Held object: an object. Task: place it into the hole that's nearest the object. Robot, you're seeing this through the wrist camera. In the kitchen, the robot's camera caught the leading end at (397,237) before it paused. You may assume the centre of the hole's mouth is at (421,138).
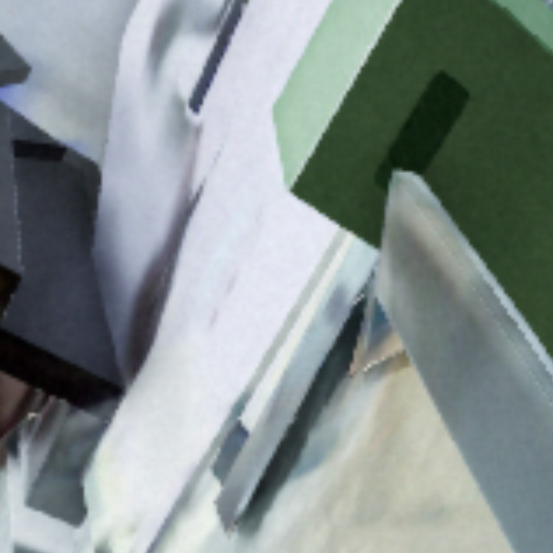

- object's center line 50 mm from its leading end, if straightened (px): (453,438)
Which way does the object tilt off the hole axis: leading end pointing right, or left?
left
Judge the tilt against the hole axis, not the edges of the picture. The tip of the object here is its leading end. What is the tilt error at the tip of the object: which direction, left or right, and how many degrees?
Left, 8°
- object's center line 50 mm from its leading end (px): (501,408)
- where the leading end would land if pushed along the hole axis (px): (376,159)
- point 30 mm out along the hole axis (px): (451,233)
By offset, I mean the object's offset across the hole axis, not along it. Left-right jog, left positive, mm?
-7.5 mm
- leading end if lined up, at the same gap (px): (445,214)
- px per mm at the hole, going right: 6.5
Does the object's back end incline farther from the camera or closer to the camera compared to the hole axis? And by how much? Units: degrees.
closer, 3°
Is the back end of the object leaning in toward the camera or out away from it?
toward
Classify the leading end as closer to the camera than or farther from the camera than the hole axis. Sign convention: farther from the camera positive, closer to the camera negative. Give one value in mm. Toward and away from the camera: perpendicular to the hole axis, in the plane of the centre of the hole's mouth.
+1.8
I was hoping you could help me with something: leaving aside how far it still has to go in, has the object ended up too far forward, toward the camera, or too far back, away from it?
back
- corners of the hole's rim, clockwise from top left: (439,66), (473,94), (403,204), (369,180)
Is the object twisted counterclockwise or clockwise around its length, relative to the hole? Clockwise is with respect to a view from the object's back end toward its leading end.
counterclockwise
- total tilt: 8°
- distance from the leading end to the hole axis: 7.7 mm
